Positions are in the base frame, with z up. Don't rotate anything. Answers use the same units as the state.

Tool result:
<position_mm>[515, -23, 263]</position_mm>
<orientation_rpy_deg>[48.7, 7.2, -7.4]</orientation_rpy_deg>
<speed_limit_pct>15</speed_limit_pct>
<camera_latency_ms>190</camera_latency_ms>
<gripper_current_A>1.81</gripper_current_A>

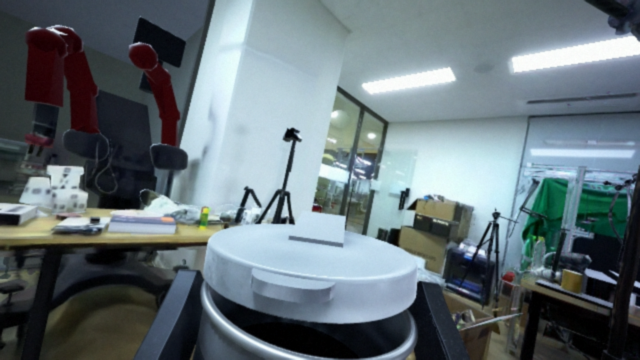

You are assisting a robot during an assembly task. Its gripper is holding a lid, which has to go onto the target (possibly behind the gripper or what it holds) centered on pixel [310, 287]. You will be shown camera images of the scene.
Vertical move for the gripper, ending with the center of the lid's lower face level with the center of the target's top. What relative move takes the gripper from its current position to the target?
[0, 0, -4]
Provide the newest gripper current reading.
1.81 A
